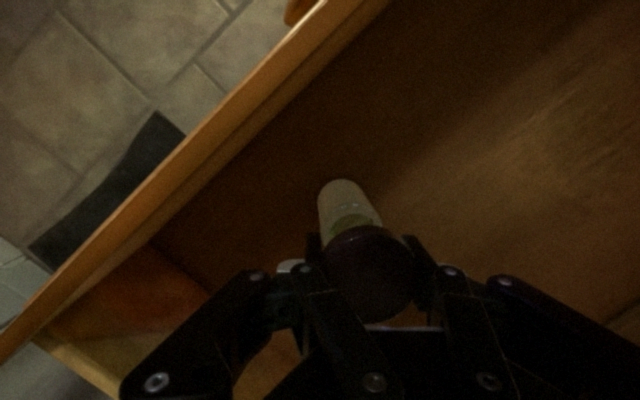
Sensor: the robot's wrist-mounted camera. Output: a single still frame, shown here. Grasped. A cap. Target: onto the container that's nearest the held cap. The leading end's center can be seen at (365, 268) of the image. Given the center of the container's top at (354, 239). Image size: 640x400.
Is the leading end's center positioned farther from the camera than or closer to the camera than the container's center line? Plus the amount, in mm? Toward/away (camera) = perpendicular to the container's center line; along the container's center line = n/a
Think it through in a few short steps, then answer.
Leading end at (365, 268), container at (354, 239)
Gap along the axis ≈ 51.3 mm
Pushed straight on, it lands at (351, 229)
Its miss has a component of 10.2 px closer to the camera
Scale that way ≈ 1.48 px/mm
Offset = 10.2 / 1.48 = 6.9 mm
Answer: 6.9 mm closer
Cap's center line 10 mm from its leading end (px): (368, 279)
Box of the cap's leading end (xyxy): [318, 224, 411, 309]
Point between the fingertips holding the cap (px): (358, 248)
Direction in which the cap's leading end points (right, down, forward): [-0.03, -0.26, 0.96]
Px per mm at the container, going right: 1.6
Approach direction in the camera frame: [-0.03, -0.27, 0.96]
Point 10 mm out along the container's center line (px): (356, 246)
